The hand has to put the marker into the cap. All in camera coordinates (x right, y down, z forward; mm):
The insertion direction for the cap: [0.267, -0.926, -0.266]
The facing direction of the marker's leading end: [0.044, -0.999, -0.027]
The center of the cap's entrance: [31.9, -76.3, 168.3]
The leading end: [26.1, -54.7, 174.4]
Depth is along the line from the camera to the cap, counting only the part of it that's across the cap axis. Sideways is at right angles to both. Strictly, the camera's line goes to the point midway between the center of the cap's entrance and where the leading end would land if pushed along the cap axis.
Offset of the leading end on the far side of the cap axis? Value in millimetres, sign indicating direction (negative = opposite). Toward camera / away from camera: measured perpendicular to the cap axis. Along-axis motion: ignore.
0

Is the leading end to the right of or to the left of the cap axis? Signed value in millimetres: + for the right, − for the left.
0

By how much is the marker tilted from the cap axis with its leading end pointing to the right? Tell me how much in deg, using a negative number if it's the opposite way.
-14

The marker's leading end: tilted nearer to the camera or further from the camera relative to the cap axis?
Further
